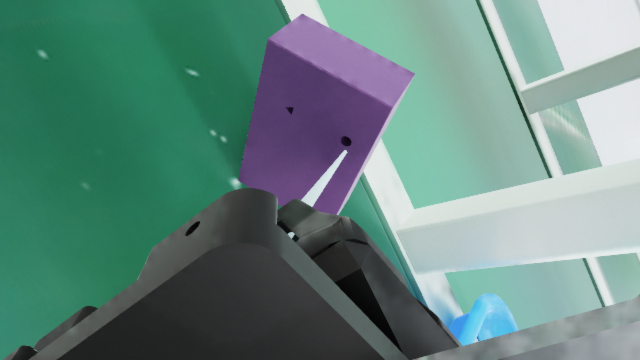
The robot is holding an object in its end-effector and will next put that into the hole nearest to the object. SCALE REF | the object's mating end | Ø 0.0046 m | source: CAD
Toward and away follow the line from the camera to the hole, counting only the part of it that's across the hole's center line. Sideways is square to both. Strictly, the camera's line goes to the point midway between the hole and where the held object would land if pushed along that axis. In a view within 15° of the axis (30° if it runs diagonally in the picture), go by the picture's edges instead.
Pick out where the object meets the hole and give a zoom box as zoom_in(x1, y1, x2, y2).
zoom_in(280, 110, 390, 220)
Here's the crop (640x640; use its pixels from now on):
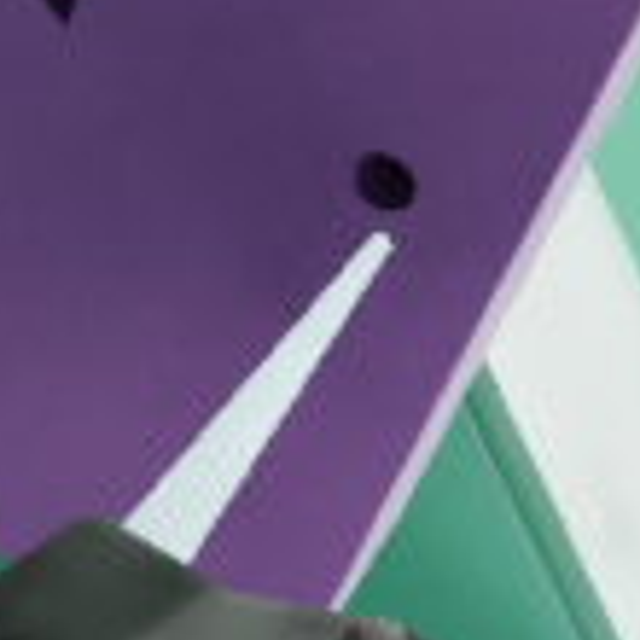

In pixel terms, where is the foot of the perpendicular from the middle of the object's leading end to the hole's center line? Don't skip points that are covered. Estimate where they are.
(327, 259)

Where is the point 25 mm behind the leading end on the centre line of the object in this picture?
(188, 501)

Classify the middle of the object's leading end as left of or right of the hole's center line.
right

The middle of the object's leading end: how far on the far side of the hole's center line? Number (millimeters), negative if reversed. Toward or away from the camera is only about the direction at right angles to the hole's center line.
-4.6

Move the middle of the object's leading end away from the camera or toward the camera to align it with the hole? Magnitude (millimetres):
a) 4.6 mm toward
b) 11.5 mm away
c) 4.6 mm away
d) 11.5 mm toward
c

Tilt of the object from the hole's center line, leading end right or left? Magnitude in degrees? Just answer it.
right, 1°

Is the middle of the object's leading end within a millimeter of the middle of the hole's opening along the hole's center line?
no

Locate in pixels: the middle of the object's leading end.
(382, 240)

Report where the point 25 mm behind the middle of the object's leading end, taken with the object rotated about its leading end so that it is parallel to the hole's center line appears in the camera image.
(227, 458)

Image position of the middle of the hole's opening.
(383, 182)

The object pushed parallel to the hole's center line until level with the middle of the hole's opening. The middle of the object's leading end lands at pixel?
(438, 162)

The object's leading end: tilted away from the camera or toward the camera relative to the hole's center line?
toward

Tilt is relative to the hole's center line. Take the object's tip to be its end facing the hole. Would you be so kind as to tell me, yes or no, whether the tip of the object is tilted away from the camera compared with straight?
No

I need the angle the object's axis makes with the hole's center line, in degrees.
16°
